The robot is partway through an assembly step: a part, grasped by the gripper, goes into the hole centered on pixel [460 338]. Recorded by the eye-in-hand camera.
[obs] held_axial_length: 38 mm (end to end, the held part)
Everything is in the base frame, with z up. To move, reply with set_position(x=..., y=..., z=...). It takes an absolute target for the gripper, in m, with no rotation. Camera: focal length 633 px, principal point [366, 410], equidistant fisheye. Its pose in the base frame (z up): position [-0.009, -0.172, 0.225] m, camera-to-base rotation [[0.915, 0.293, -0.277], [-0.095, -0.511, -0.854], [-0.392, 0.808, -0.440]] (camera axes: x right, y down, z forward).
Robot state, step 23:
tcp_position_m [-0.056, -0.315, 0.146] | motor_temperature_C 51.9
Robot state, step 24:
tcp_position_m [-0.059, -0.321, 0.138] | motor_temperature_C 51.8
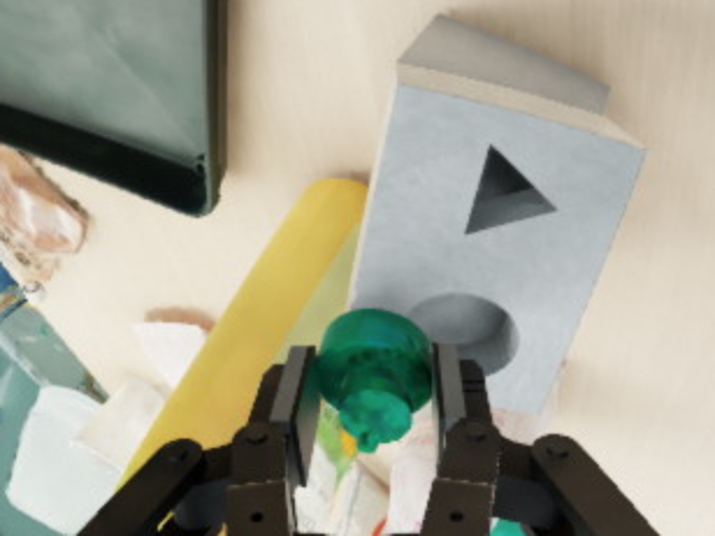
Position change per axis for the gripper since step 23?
[-0.003, -0.006, -0.008]

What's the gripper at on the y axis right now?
-0.321
